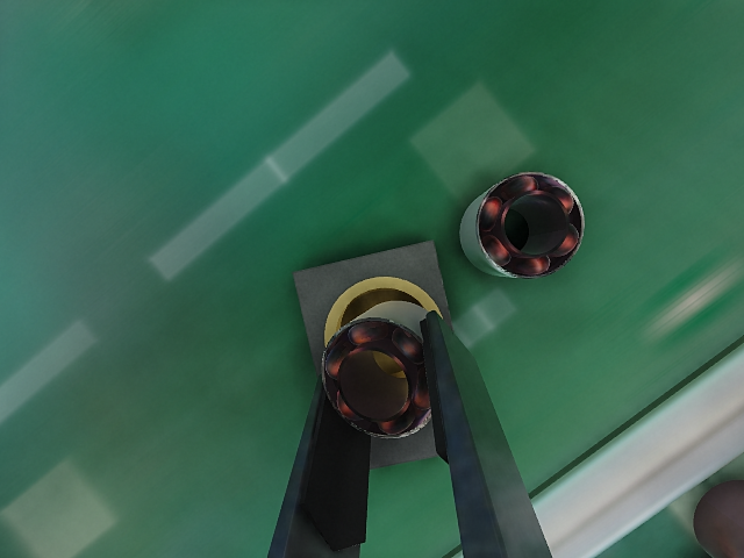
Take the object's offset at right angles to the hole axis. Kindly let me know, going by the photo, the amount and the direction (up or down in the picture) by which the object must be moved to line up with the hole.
Up, 4.2 mm
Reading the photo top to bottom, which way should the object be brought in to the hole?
Toward the top
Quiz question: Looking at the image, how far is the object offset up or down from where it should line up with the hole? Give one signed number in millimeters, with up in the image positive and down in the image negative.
-4.2 mm
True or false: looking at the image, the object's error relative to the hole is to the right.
True
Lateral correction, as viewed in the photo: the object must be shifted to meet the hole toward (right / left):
Left
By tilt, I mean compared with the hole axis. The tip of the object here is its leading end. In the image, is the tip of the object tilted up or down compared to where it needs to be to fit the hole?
up
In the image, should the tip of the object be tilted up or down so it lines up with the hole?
down
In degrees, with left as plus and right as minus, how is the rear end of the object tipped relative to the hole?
+16°
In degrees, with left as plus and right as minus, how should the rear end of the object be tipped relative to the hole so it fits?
-16°
